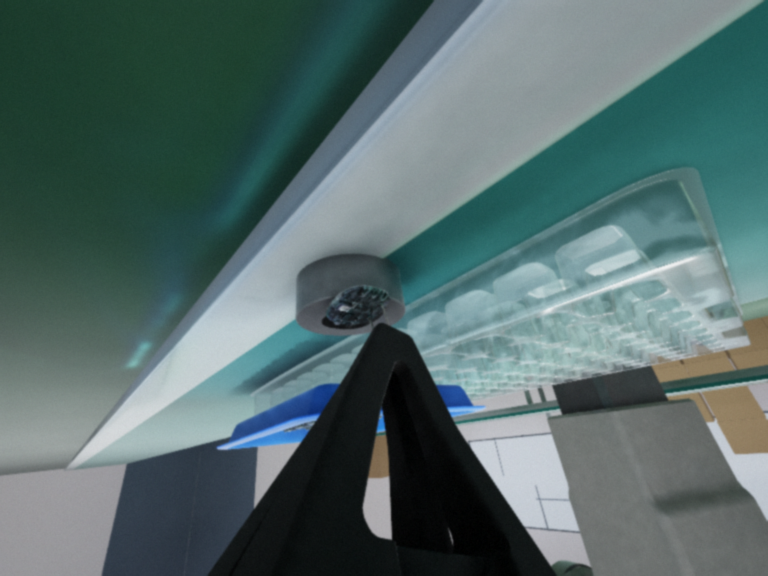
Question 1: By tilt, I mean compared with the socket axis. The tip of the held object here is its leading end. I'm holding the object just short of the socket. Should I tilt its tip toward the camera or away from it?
Toward the camera.

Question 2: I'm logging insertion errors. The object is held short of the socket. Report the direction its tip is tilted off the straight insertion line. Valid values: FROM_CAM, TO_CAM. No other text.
FROM_CAM

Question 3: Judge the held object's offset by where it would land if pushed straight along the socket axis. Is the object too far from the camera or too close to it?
Too close to the camera, by 17.7 mm.

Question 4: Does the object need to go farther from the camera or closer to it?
Farther from the camera, by 17.7 mm.

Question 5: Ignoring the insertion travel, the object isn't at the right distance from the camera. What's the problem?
It's too close to the camera.

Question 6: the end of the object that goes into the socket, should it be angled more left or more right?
right

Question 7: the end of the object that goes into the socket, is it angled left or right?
left

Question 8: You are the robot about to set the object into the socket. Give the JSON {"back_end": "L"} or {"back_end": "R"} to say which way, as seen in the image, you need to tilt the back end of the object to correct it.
{"back_end": "L"}

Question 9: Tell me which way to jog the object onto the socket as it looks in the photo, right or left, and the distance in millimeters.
Left, 2.6 millimeters
